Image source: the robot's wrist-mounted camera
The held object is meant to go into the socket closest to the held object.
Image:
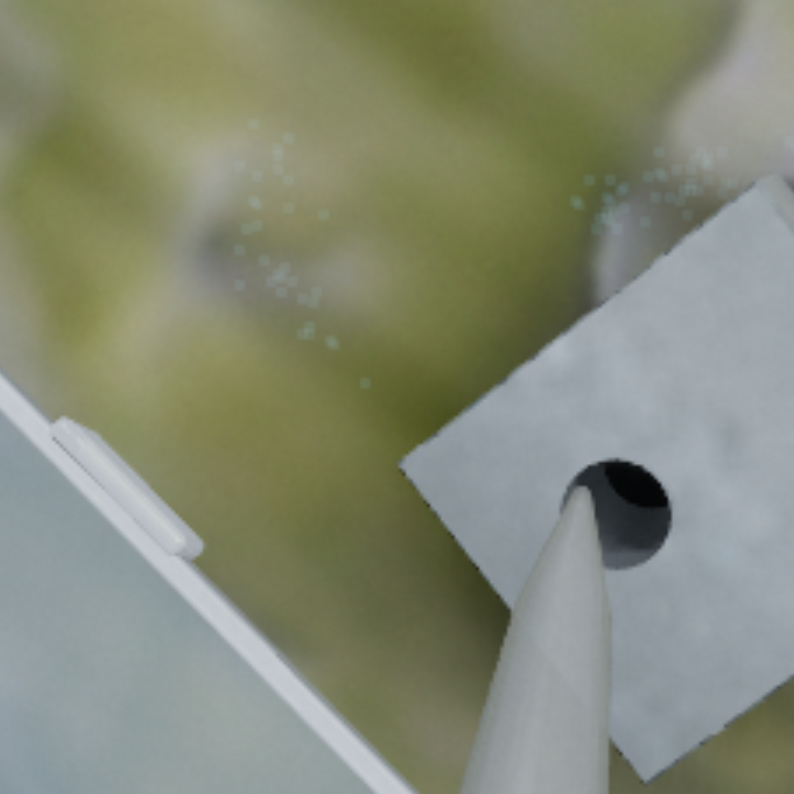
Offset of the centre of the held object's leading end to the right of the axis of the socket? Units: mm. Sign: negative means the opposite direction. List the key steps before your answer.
Leading end at [581, 495], socket at [615, 514]
Gap along the axis ≈ 5.4 mm
Pushed straight in, it lands at [588, 487]
Its miss has a component of 27.8 px left
Scale that way ≈ 9.53 px/mm
Offset = 27.8 / 9.53 = 2.9 mm
Final answer: -2.9

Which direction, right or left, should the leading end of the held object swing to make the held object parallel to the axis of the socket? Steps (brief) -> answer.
Leading end at [581, 495]
50 mm back along its center line: [553, 675]
If it were straight, that would be at [502, 595]
The difference has a component of 50.5 px right
At about 12.44 px/mm, that's 50.5 / 12.44 = 4.1 mm
Its rear end leans asin(4.1 / 50) = 5° that way, so its leading end points left
Final answer: right

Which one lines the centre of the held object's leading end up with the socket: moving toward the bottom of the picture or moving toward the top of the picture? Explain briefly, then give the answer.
Leading end at [581, 495], socket at [615, 514]
Gap along the axis ≈ 5.4 mm
Pushed straight in, it lands at [588, 487]
Its miss has a component of 26.1 px toward the top of the picture
Scale that way ≈ 9.48 px/mm
Offset = 26.1 / 9.48 = 2.8 mm
Final answer: down

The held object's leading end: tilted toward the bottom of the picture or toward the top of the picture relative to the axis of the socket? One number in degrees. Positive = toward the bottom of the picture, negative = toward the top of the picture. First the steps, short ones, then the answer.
Leading end at [581, 495]
50 mm back along its center line: [553, 675]
If it were straight, that would be at [502, 595]
The difference has a component of 80.2 px toward the bottom of the picture
At about 12.41 px/mm, that's 80.2 / 12.41 = 6.5 mm
Its rear end leans asin(6.5 / 50) = 7° that way, so its leading end points toward the top of the picture
Final answer: -7
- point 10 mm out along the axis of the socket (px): [604, 531]
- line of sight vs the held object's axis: 17°
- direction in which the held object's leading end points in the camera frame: [0.12, -0.19, 0.97]
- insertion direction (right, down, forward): [0.20, -0.06, 0.98]
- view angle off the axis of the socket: 12°
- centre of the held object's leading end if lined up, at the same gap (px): [609, 523]
